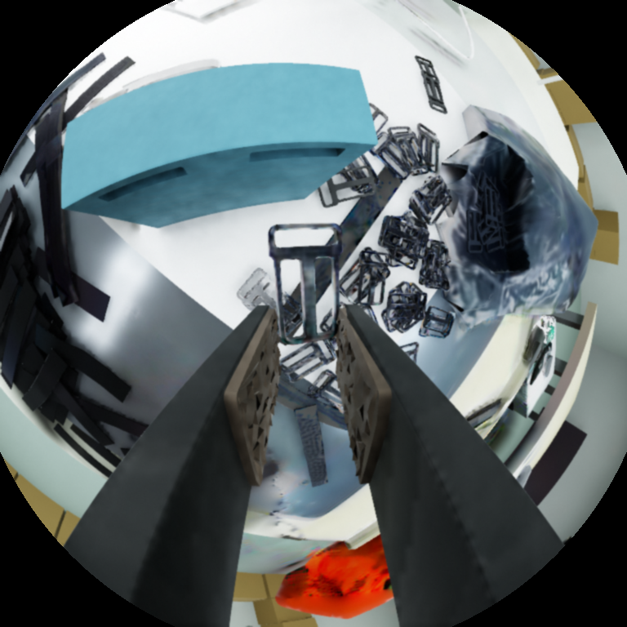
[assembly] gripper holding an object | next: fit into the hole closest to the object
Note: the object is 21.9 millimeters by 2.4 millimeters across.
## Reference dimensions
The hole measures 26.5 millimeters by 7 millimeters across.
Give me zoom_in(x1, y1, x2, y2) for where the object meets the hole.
zoom_in(170, 70, 500, 400)
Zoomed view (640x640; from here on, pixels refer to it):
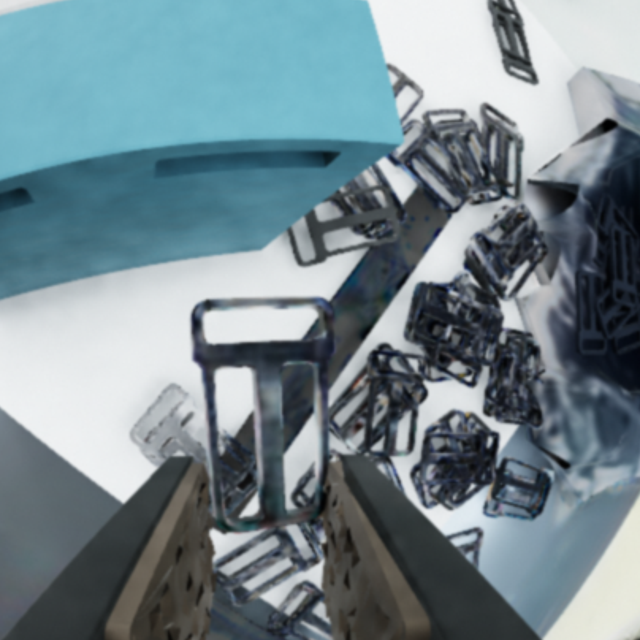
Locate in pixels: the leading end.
(263,297)
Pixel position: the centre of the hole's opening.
(248,161)
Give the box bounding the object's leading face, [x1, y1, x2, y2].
[190, 296, 332, 301]
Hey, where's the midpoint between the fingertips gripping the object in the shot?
(268,530)
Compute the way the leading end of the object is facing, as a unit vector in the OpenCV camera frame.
[-0.04, -0.95, -0.29]
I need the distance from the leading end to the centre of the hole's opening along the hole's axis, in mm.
20 mm
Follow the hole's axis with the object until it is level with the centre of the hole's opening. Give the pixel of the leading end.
(244,169)
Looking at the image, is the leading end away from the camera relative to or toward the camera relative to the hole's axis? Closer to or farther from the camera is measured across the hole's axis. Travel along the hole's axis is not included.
Away
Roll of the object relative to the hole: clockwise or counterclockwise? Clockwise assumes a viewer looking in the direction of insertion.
Clockwise
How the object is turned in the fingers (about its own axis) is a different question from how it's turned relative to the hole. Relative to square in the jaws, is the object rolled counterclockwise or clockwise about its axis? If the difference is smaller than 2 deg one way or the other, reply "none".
Clockwise
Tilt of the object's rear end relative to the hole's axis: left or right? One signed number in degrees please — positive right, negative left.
-6
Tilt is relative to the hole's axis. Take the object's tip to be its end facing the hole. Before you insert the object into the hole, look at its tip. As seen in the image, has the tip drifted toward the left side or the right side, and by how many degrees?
The right side, 6 degrees
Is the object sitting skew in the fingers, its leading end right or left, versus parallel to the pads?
Left
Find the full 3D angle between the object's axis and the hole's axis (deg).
6 deg
